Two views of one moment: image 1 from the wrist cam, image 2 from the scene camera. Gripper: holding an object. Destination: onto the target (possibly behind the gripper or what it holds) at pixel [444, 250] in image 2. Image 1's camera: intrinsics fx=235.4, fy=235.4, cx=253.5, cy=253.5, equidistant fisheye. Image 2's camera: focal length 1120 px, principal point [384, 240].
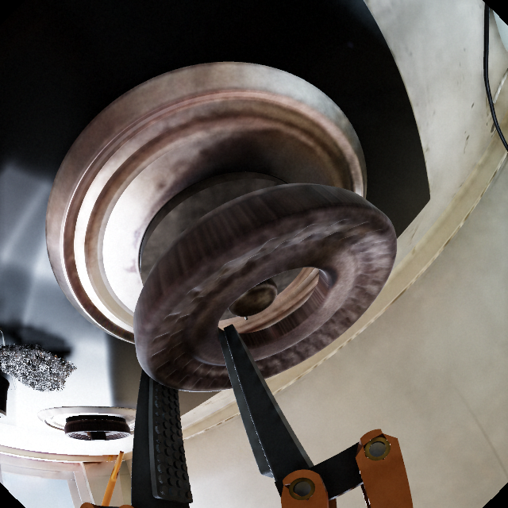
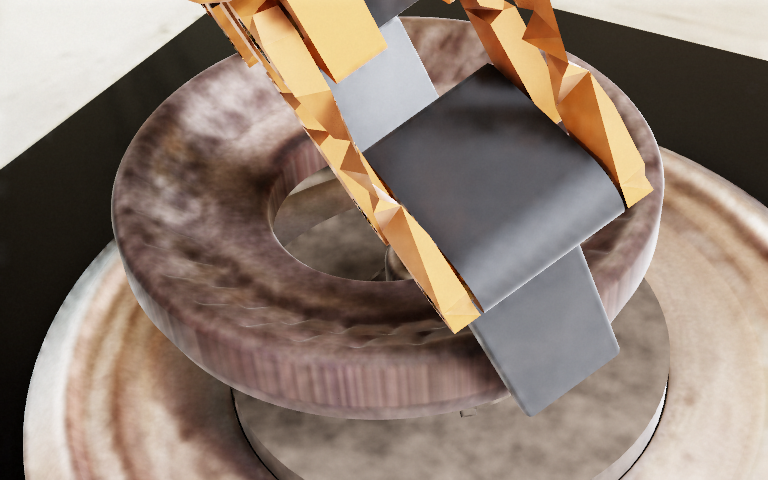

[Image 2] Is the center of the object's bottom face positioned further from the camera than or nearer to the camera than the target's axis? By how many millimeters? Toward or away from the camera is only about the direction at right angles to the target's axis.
Further, 0.5 mm
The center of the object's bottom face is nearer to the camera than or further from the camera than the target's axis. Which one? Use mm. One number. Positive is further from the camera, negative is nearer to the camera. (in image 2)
0.5
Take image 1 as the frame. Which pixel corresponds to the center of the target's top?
[255, 302]
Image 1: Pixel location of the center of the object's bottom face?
[269, 299]
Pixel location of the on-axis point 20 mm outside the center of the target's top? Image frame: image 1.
[272, 333]
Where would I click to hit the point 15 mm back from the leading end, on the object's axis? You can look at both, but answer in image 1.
[284, 325]
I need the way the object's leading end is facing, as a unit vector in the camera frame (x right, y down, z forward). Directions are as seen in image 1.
[-0.39, -0.63, 0.67]
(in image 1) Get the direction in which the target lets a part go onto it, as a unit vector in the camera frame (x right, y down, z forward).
[-0.40, -0.64, 0.66]
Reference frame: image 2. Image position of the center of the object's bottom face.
[389, 223]
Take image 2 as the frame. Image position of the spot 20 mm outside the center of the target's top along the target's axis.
[442, 184]
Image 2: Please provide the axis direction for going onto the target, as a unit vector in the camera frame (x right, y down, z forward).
[0.05, 0.74, 0.67]
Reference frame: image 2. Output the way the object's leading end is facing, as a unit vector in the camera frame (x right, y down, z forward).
[0.06, 0.74, 0.67]
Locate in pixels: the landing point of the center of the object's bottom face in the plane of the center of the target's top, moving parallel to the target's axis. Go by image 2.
[391, 251]
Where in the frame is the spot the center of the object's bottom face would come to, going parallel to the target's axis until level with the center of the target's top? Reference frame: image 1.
[261, 286]
